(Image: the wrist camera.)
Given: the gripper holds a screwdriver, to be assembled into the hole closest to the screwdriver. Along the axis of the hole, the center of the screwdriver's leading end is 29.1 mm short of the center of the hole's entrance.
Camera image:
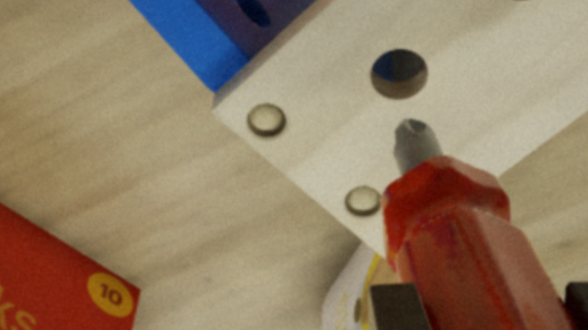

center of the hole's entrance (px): (399, 74)
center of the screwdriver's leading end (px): (407, 125)
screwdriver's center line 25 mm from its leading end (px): (421, 163)
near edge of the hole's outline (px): (396, 49)
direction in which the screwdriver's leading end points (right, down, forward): [-0.02, -0.41, 0.91]
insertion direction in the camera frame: [0.04, -0.60, 0.80]
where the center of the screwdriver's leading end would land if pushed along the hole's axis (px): (401, 66)
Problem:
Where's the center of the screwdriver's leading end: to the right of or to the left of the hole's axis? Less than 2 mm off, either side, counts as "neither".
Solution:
neither
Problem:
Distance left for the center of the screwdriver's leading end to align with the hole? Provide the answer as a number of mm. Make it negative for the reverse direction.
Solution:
0.7
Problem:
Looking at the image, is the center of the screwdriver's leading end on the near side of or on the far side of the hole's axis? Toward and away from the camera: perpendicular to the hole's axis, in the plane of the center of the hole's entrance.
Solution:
near side
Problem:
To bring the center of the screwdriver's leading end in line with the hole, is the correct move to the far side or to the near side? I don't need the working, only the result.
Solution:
far side
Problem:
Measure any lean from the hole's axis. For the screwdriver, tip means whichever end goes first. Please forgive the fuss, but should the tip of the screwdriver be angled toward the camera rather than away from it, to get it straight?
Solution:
Yes
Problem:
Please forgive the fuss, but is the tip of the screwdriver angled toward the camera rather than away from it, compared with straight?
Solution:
No
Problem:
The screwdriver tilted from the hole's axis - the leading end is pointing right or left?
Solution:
left
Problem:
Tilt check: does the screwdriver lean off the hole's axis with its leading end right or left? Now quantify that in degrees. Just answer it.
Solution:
5 degrees left
